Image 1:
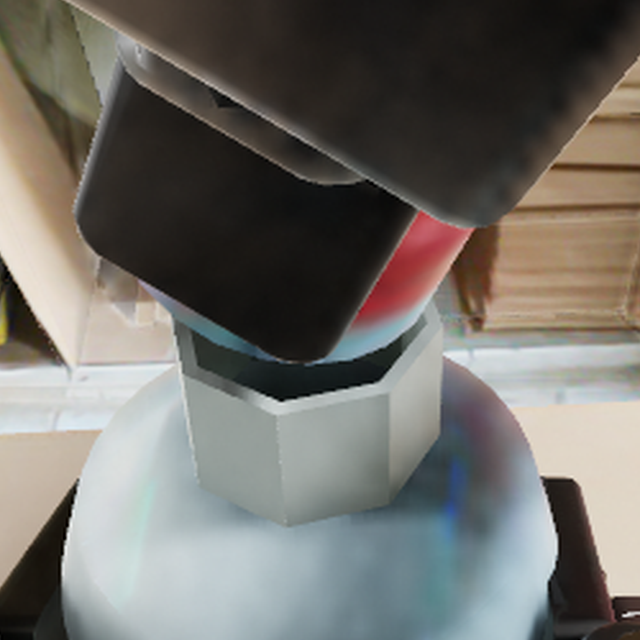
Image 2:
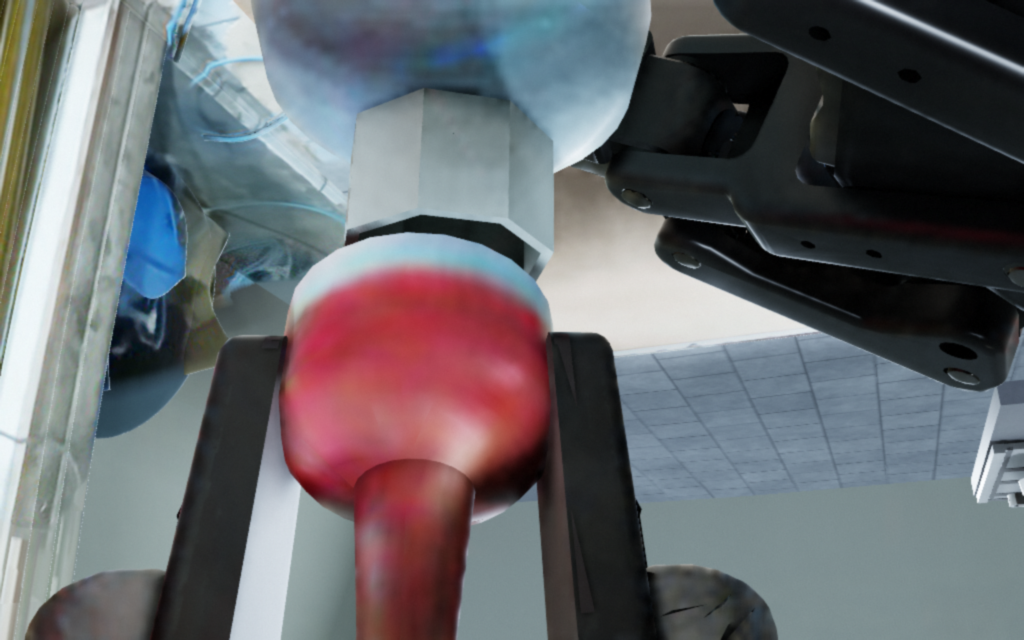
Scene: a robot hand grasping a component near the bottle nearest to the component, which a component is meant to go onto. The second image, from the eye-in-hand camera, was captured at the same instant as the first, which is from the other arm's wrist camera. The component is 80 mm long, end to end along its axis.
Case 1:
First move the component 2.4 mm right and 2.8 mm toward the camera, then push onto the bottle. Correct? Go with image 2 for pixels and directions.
No. Swing the component's back end 23° away from the camera, pivoting on its leading end. Then make that move, and push it straight on.
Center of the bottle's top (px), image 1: (304, 311)
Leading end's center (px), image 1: (284, 223)
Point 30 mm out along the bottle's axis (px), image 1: (287, 27)
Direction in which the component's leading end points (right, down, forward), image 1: [-0.41, 0.64, 0.65]
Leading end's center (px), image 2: (422, 329)
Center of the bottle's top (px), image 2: (445, 260)
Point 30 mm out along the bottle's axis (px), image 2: (436, 514)
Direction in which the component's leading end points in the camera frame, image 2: [-0.03, -0.71, 0.70]
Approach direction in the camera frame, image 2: [0.00, -0.93, 0.37]
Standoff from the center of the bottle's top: 7.8 mm
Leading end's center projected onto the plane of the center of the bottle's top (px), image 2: (424, 269)
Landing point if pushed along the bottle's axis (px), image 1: (288, 287)
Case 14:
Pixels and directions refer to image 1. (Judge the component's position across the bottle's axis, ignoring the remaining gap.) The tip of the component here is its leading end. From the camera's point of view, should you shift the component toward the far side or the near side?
The near side
